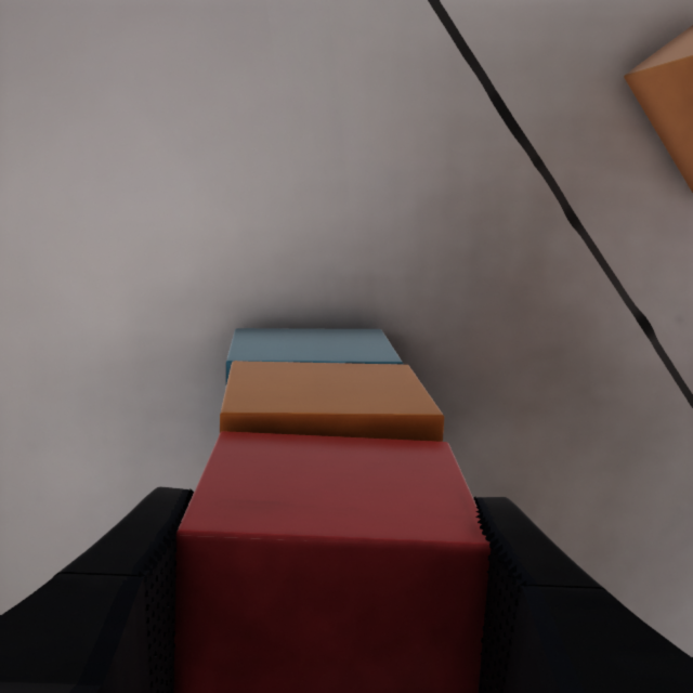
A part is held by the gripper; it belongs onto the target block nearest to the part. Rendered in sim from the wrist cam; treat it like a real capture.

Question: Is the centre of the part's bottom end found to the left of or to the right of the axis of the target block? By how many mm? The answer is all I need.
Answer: 1 mm left
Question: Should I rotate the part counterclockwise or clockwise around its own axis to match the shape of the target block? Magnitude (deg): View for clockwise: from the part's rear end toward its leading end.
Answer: 1 degree counterclockwise
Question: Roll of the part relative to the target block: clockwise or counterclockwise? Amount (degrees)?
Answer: 1 degree clockwise
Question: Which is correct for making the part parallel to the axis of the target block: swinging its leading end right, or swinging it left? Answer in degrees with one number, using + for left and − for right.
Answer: 4
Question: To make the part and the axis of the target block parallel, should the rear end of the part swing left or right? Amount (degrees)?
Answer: 4 degrees right
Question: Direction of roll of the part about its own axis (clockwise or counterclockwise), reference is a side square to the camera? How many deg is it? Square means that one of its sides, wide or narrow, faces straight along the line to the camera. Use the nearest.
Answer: 3 degrees clockwise
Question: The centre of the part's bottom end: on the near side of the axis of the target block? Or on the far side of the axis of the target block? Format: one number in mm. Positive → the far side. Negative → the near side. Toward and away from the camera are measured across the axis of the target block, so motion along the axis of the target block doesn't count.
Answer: 3
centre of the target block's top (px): (329, 519)
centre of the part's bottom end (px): (329, 542)
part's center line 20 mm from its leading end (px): (329, 601)
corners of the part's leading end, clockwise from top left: (219, 429), (449, 440), (431, 647), (214, 639)
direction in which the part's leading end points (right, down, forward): [-0.02, -0.21, 0.98]
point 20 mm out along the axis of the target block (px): (337, 574)
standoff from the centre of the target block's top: 3 mm
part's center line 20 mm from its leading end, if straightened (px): (337, 601)
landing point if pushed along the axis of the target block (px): (328, 535)
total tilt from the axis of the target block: 4 degrees
